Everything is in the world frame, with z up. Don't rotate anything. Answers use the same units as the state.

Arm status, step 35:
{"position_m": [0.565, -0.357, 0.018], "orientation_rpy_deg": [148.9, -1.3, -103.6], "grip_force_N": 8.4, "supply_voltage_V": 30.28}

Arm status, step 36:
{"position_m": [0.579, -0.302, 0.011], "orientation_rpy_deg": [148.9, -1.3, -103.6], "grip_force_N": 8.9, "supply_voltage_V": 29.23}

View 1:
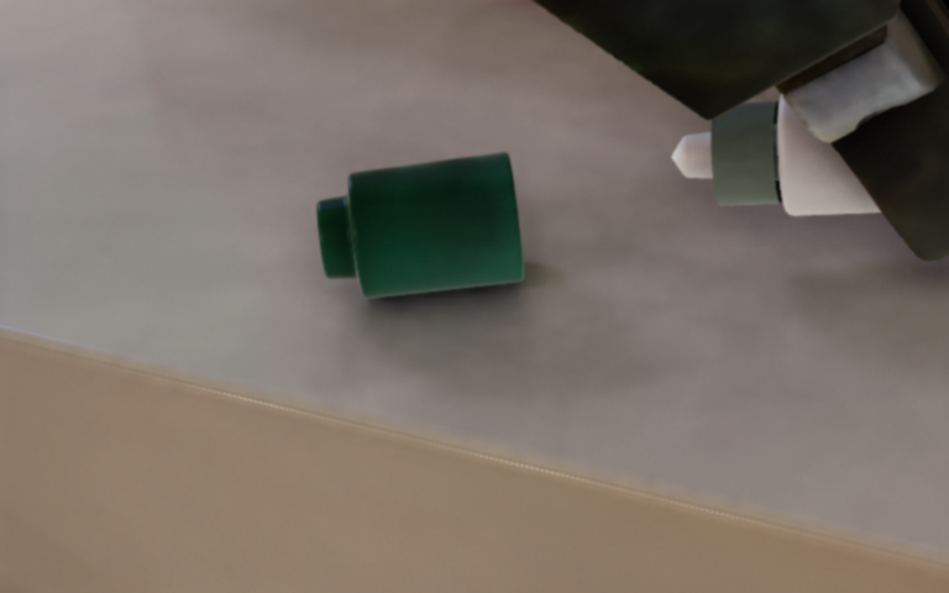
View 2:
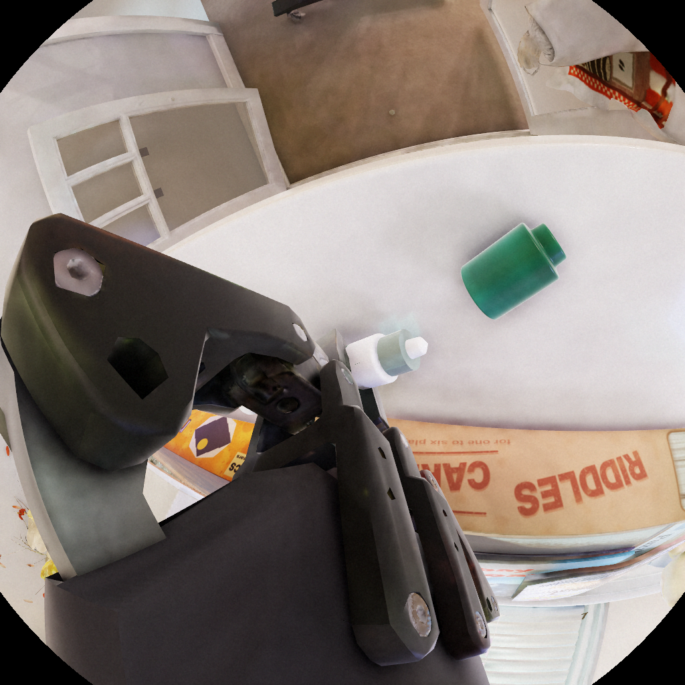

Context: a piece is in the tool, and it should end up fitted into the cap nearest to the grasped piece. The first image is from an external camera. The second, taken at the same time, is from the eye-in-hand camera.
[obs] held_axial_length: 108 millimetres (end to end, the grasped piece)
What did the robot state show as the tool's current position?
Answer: [0.579, -0.302, 0.011]
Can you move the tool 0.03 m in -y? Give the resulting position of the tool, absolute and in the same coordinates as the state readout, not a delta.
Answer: [0.579, -0.332, 0.011]
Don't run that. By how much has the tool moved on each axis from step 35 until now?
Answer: [0.014, 0.055, -0.007]
